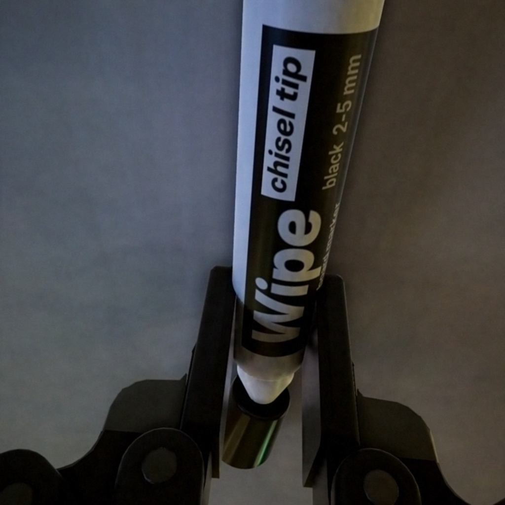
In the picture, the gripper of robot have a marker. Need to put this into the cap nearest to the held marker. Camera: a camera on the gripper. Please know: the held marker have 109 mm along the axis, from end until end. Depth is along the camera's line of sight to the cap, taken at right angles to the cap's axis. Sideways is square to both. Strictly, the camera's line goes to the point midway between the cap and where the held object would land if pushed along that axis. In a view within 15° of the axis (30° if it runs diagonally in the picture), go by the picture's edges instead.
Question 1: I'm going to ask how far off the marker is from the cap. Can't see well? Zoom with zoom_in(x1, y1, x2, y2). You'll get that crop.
zoom_in(190, 220, 400, 430)
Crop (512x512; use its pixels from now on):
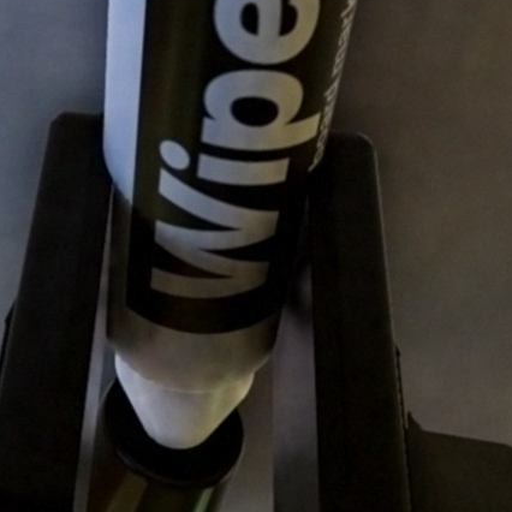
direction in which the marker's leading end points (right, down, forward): [-0.06, 0.77, 0.63]
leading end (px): (177, 415)
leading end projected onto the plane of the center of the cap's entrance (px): (173, 425)
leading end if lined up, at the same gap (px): (179, 410)
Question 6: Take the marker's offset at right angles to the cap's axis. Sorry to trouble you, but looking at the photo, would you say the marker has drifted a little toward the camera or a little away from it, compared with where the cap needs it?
toward
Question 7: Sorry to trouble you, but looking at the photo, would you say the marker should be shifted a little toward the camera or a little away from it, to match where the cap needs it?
away
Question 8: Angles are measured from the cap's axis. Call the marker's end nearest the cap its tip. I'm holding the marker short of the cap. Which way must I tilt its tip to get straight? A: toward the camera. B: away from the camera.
A
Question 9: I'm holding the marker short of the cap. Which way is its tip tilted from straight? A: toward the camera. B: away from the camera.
B
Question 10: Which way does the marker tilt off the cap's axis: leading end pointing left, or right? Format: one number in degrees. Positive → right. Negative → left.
10
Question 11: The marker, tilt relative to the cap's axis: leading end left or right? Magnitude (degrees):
right, 10°
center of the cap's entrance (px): (174, 419)
